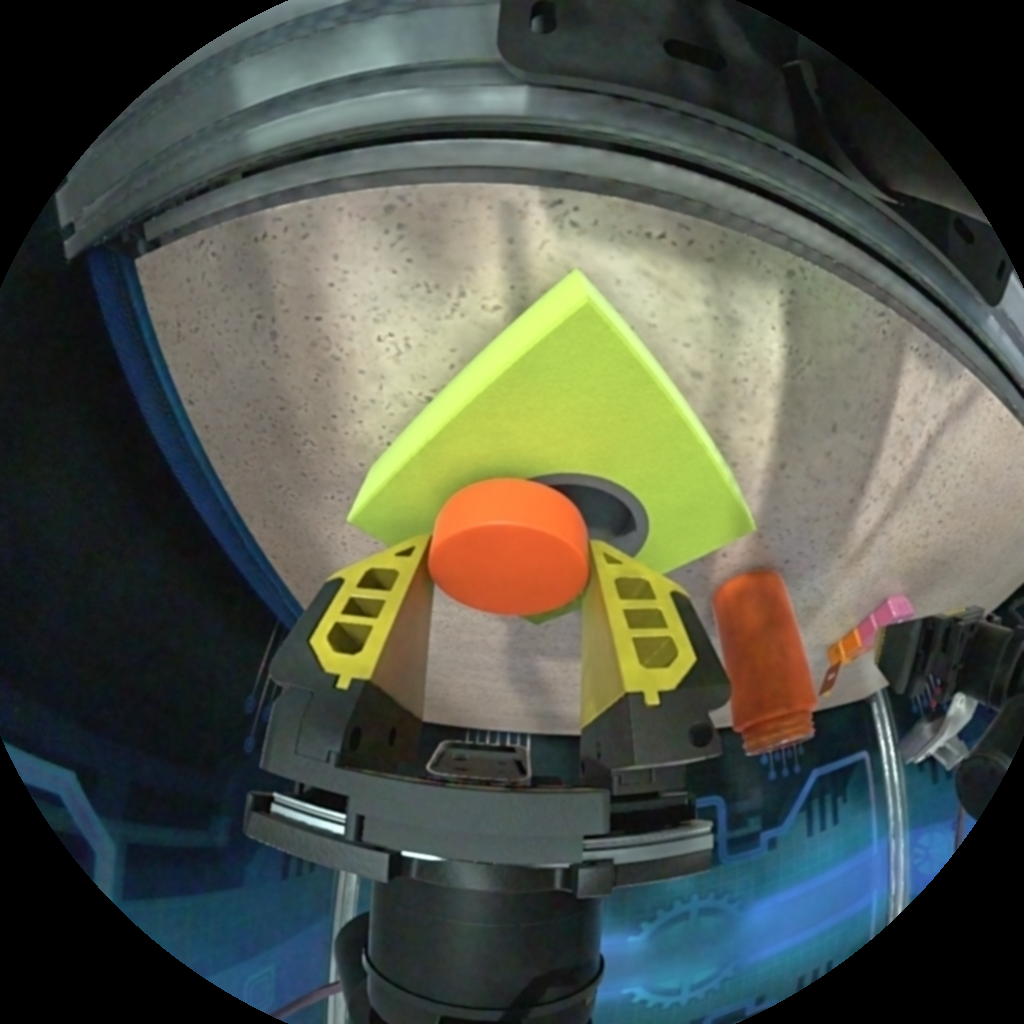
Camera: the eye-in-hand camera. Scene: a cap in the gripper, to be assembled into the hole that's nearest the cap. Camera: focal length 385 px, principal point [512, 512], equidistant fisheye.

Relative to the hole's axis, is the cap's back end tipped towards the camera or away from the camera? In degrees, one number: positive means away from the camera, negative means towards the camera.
-1
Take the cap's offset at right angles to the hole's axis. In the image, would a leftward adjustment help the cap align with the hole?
No
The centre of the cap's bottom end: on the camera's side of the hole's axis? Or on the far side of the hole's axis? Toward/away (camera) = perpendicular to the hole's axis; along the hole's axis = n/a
camera's side
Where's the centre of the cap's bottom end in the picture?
[511, 533]
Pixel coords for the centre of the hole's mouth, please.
[565, 536]
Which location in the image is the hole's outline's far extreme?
[560, 575]
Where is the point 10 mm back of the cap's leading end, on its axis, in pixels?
[509, 556]
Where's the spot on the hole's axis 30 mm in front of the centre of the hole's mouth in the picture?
[565, 610]
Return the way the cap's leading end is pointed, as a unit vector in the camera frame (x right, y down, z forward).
[0.06, -0.72, 0.69]
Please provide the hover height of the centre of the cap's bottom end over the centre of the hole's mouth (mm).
5
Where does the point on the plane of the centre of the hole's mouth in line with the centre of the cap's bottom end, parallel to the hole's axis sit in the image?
[512, 522]
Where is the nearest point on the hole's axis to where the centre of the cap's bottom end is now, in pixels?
[565, 547]
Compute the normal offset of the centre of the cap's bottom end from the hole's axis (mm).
20
